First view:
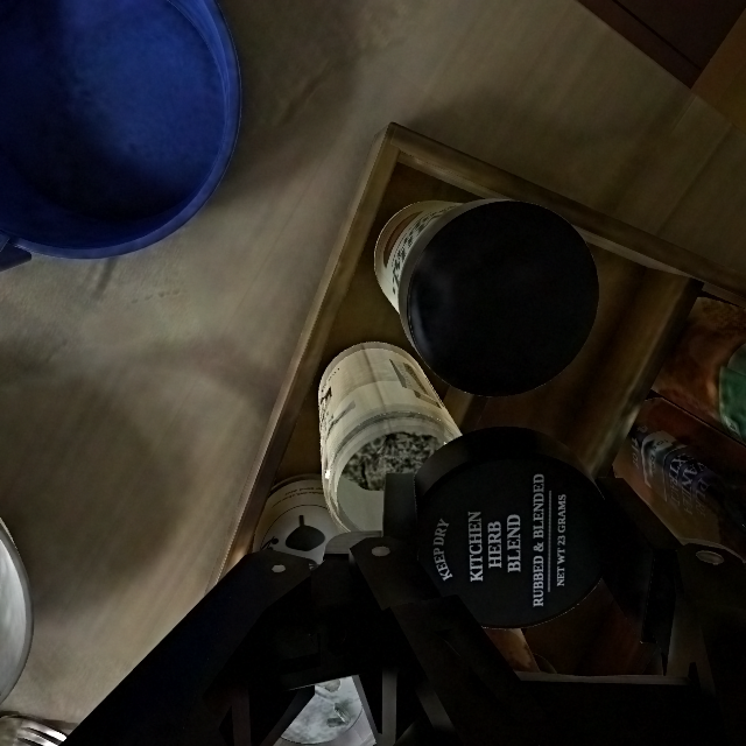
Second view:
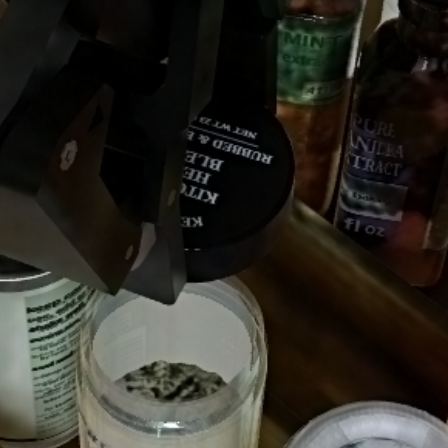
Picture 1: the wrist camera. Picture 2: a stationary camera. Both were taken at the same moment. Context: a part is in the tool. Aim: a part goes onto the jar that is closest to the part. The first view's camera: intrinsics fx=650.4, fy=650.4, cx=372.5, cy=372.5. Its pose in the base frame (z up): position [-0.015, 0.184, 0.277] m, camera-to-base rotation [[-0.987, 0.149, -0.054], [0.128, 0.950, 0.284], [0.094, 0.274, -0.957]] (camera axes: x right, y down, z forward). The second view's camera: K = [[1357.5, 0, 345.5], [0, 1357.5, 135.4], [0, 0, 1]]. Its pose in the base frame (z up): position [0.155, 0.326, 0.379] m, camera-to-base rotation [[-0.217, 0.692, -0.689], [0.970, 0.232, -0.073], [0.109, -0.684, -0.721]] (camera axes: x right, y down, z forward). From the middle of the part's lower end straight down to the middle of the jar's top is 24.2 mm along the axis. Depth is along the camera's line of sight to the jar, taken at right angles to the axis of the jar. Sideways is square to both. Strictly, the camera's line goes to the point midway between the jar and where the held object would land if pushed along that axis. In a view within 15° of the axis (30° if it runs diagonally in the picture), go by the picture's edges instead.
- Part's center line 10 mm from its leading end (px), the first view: (506, 536)
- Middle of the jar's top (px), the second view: (173, 328)
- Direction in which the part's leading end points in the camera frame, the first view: [0.02, -0.32, 0.95]
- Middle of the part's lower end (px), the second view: (189, 194)
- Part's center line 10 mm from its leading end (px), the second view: (190, 170)
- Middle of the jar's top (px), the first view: (404, 496)
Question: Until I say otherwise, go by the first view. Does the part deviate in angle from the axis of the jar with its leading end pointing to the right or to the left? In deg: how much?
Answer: 7 degrees right
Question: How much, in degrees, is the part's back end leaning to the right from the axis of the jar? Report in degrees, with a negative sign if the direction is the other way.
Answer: -7
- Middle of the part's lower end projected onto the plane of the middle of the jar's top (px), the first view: (476, 474)
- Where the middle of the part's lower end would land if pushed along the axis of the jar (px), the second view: (187, 257)
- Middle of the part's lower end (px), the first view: (500, 514)
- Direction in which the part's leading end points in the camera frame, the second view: [-0.11, 0.59, 0.80]
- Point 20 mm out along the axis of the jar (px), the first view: (415, 530)
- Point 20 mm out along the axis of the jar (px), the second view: (174, 277)
